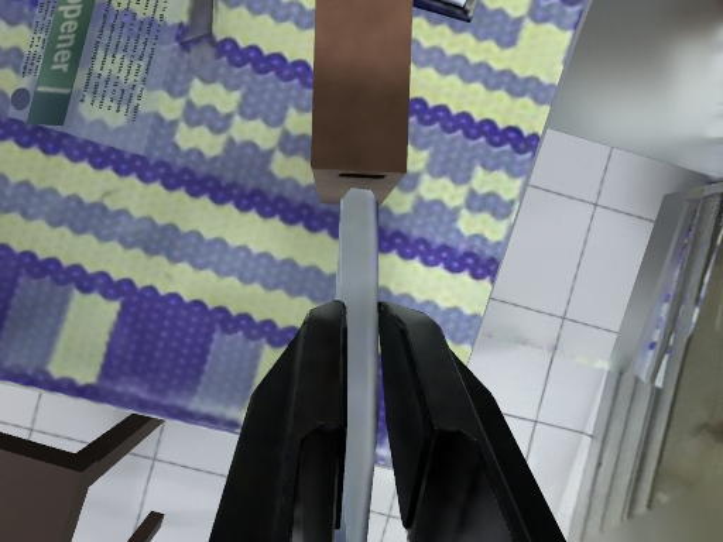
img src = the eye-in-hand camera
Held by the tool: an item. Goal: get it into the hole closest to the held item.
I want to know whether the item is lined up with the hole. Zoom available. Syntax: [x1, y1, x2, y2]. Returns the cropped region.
[280, 130, 470, 320]
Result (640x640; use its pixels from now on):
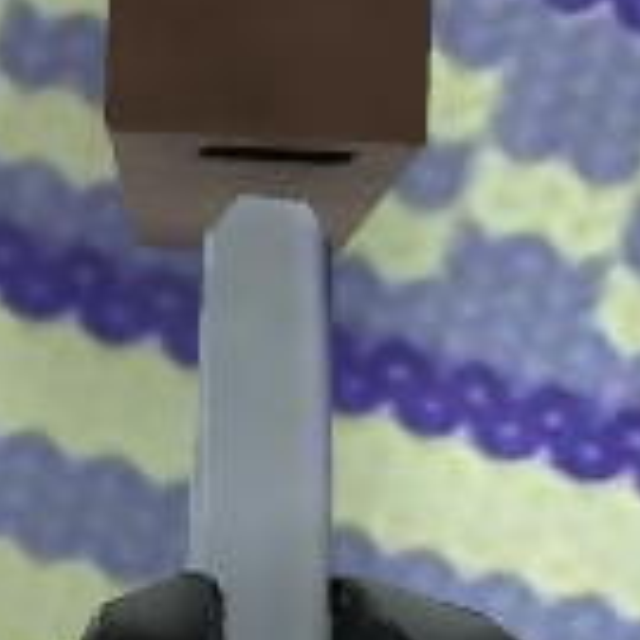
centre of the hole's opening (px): (276, 155)
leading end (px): (270, 201)
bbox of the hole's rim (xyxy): [196, 145, 360, 164]
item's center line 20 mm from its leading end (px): (264, 431)
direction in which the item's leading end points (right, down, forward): [0.03, -1.00, 0.09]
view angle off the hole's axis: 77°
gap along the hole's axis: 3.1 mm
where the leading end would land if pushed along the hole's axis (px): (271, 164)
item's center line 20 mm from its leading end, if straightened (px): (263, 433)
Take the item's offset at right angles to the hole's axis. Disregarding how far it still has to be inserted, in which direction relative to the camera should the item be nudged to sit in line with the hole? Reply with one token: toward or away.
toward
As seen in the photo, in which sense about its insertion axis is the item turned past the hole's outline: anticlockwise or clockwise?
clockwise
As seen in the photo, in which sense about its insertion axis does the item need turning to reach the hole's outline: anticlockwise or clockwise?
anticlockwise
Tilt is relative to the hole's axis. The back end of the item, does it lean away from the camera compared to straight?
No
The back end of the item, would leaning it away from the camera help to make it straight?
Yes
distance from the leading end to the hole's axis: 3.4 mm
